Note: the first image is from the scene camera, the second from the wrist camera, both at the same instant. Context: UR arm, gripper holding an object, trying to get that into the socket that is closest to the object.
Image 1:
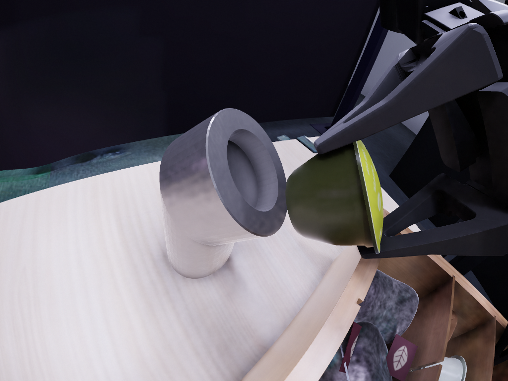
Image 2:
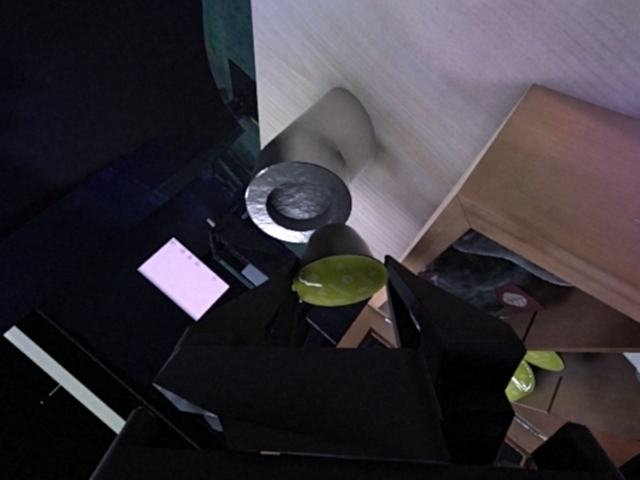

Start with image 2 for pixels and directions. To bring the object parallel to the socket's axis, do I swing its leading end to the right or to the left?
right
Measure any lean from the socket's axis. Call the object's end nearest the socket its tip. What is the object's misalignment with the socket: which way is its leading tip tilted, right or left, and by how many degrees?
Left, 4 degrees
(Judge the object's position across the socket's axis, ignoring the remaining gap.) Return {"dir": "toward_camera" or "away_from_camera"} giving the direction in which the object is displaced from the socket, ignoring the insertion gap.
{"dir": "away_from_camera"}
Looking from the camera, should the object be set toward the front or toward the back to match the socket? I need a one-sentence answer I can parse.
It should be set toward the front.
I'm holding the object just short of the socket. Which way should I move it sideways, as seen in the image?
Left.
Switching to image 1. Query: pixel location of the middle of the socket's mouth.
[255, 168]
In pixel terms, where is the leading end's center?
[297, 205]
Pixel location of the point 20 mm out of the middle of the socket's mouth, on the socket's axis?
[289, 156]
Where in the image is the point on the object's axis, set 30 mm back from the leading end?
[359, 192]
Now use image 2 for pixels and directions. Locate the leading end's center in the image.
[333, 237]
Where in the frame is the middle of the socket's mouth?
[299, 209]
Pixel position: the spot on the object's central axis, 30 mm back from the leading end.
[338, 276]
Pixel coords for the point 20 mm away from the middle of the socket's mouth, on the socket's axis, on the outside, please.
[298, 231]
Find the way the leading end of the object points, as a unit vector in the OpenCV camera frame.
[-0.08, -0.76, 0.65]
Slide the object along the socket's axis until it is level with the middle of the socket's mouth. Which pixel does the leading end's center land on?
[331, 218]
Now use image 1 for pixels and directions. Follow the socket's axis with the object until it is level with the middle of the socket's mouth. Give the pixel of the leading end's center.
[265, 213]
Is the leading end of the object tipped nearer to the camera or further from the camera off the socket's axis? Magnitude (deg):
nearer, 1°
